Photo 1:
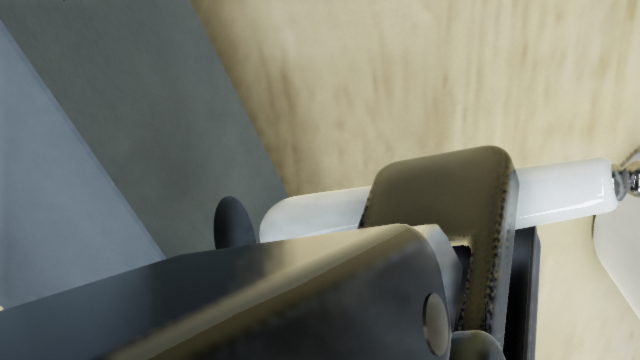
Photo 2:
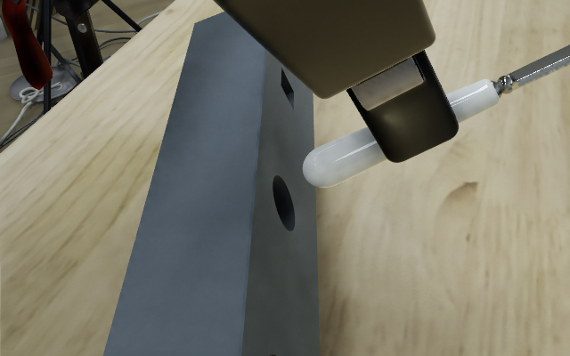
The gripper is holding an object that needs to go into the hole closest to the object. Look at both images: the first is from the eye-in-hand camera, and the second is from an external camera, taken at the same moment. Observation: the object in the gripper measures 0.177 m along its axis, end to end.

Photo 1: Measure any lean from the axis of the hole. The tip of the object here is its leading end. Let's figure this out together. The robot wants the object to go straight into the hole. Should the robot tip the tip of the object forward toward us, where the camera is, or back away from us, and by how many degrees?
Forward toward us, 8 degrees.

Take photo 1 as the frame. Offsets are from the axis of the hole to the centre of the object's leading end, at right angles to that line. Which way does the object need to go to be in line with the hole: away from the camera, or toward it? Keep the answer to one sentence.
It needs to go away from the camera.
